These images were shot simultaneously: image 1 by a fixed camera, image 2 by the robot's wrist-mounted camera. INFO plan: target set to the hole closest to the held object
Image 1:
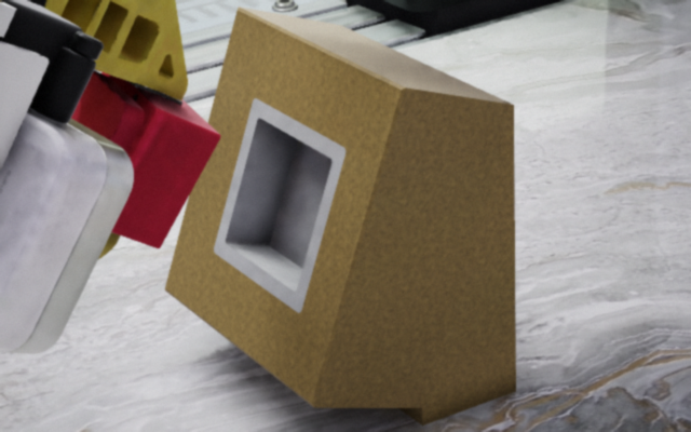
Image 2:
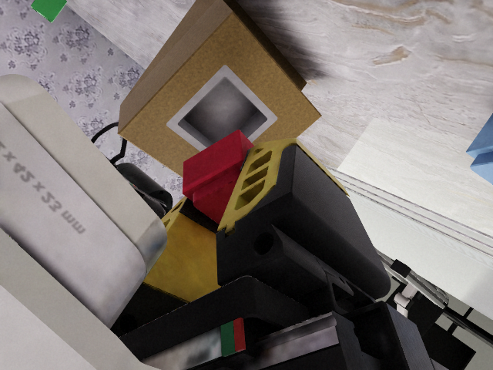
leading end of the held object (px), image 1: [164, 167]
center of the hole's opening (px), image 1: [276, 202]
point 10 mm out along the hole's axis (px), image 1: [244, 199]
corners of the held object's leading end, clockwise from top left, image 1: [170, 87], [222, 136], [159, 250], [111, 195]
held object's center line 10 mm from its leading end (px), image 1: [131, 153]
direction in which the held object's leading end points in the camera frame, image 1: [0.73, 0.30, 0.61]
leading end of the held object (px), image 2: [230, 165]
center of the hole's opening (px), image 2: [223, 121]
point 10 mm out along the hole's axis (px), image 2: [227, 130]
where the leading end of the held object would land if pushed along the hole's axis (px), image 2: [218, 130]
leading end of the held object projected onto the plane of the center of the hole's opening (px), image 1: [279, 179]

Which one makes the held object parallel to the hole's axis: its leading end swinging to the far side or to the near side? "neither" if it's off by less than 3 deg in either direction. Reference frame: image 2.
far side

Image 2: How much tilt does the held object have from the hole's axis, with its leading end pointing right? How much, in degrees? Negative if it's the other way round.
10

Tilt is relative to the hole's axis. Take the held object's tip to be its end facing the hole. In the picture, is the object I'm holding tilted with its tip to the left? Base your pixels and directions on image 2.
No

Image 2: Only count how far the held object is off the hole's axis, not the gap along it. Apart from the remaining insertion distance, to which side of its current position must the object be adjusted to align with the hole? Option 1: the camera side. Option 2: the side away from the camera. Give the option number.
1

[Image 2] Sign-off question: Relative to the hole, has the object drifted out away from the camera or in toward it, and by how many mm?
Out away from the camera, 4.0 mm

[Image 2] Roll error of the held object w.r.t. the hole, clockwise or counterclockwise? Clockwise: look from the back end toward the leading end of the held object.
clockwise

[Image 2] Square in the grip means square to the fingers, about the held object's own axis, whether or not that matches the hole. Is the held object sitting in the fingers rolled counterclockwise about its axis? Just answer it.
no
